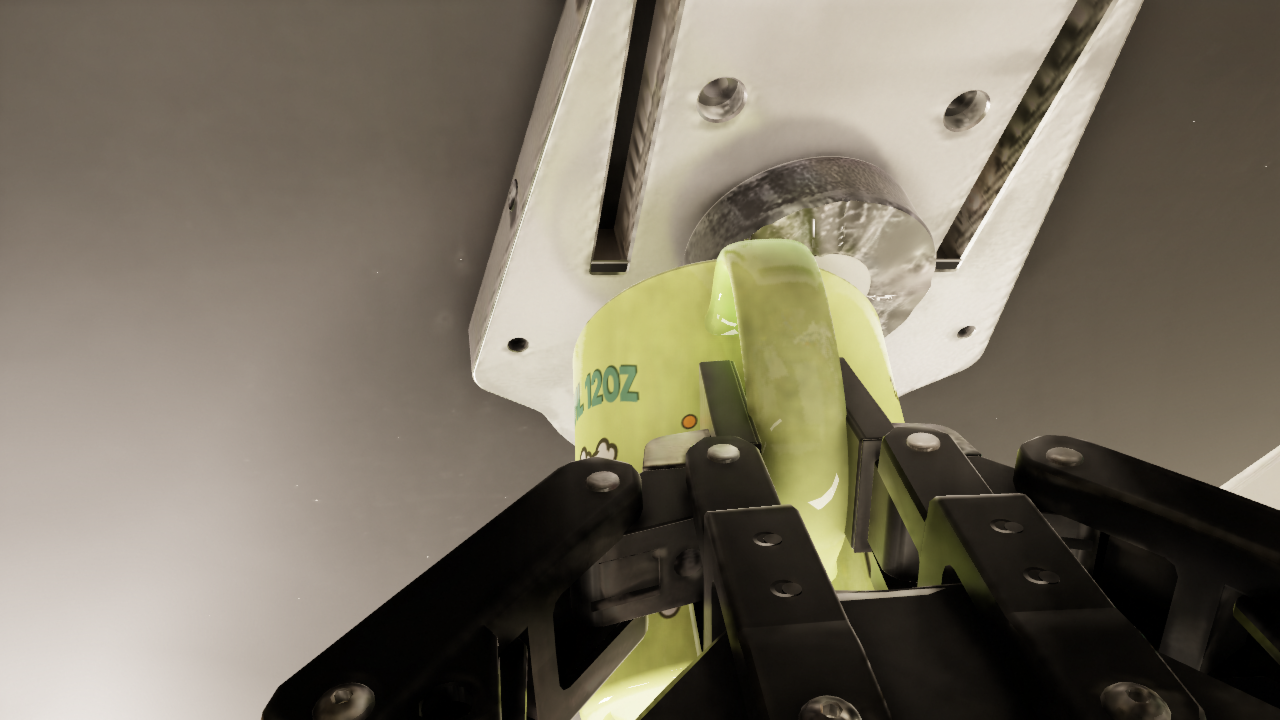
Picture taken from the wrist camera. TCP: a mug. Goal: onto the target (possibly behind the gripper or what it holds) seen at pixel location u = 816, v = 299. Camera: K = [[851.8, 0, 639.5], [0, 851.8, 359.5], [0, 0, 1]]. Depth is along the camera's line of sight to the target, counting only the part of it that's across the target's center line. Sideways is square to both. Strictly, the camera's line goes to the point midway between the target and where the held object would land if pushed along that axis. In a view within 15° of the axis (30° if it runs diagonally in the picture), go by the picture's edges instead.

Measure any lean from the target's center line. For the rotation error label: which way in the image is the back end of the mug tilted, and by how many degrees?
Left, 9°
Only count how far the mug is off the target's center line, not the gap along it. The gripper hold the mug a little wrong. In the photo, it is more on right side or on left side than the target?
Left side
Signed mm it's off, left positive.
29.9 mm
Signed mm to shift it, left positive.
-29.9 mm
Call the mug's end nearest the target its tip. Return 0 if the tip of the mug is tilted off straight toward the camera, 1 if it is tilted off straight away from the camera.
0
